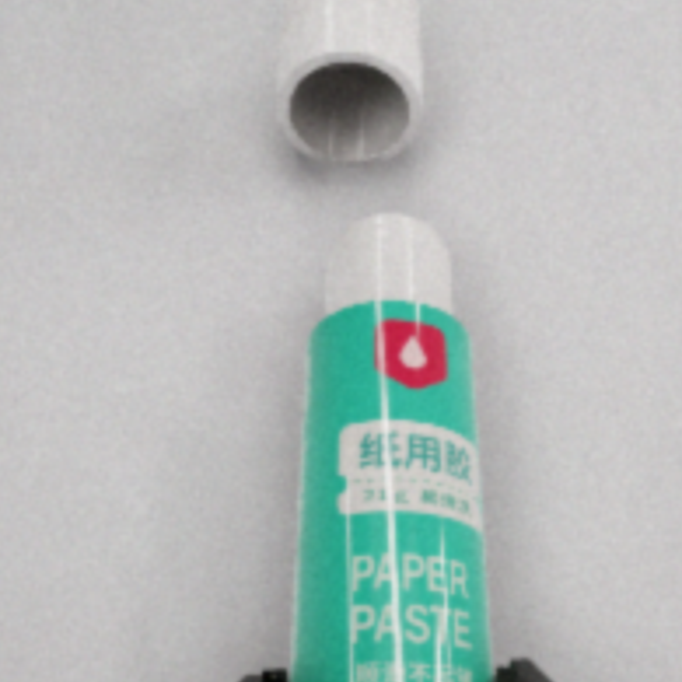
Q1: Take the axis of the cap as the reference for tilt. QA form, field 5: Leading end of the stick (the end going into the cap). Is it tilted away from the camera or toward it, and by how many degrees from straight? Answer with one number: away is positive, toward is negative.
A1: 2.6°
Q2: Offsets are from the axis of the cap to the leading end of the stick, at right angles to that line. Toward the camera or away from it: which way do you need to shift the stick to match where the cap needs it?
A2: Toward
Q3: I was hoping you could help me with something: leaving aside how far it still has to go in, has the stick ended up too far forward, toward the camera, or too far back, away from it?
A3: back
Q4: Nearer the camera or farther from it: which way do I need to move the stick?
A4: Nearer the camera.
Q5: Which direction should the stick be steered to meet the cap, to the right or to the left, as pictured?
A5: It should be steered to the left.
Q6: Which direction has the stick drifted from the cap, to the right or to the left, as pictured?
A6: It has drifted to the right.
